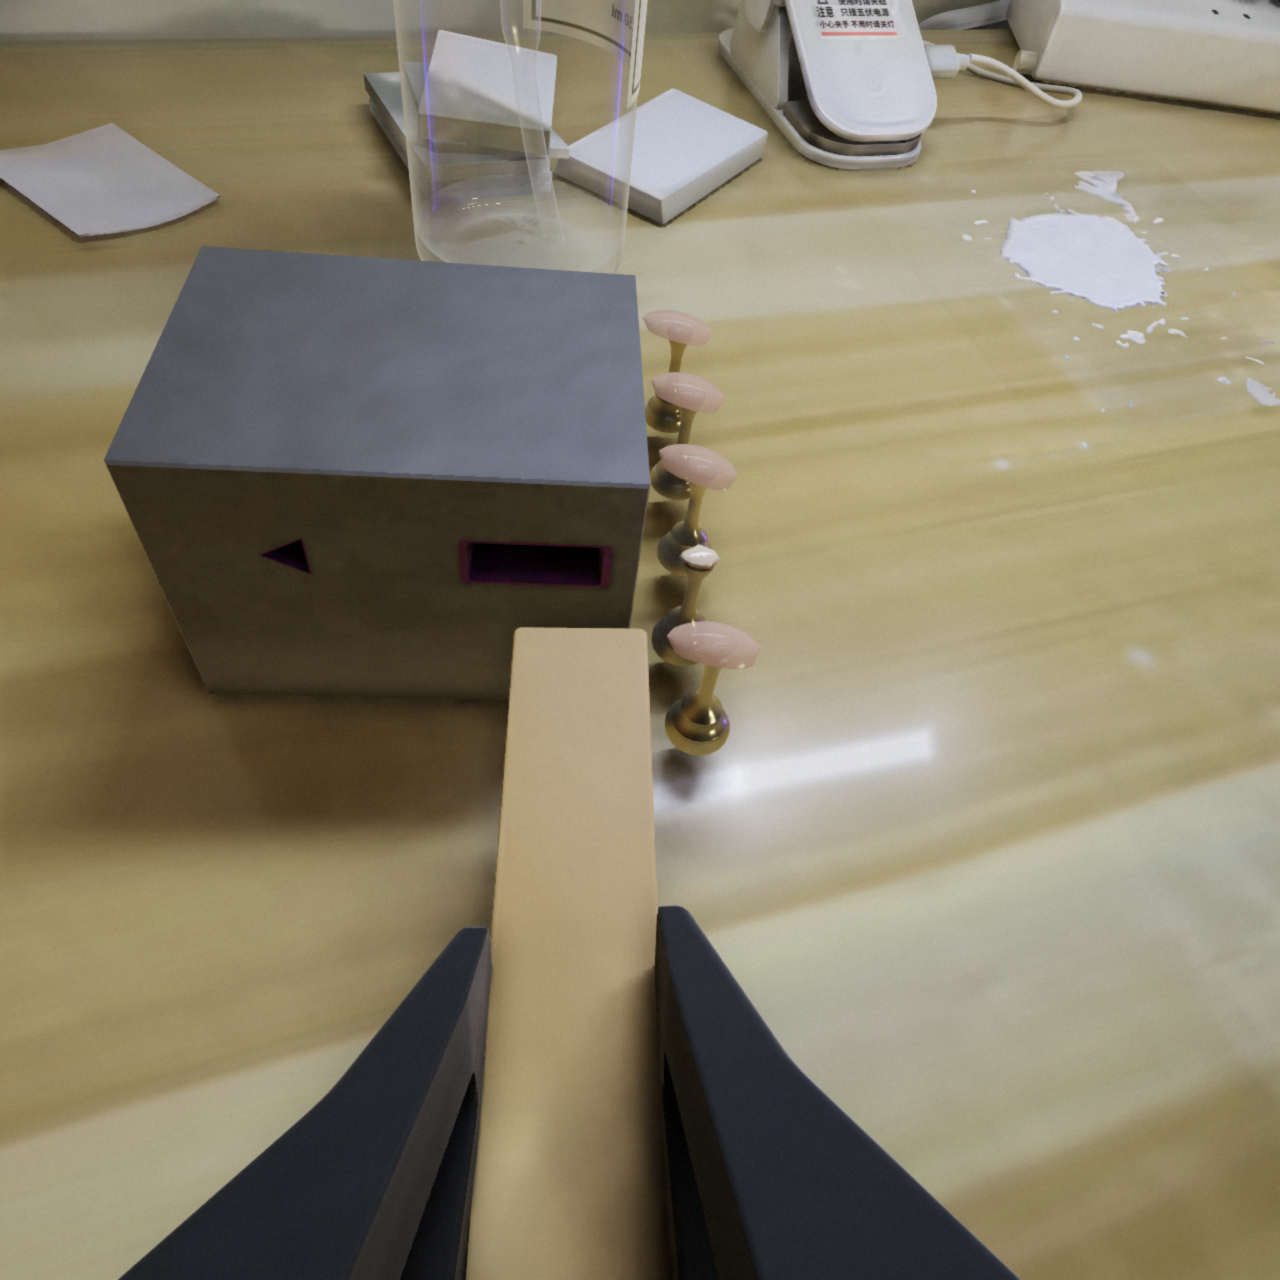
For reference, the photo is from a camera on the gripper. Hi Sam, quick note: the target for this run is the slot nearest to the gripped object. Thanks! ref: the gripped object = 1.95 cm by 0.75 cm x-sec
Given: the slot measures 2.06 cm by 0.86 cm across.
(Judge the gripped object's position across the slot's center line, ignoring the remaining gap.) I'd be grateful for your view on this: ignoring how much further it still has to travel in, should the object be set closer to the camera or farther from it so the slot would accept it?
closer

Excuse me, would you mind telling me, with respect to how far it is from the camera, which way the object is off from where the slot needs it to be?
Too far from the camera

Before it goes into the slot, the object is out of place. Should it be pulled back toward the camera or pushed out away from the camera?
Pulled back

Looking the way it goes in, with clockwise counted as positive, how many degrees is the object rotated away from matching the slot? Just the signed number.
-3

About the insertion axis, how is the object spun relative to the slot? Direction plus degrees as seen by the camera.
CCW 3°

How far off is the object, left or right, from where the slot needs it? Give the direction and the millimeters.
7 mm right
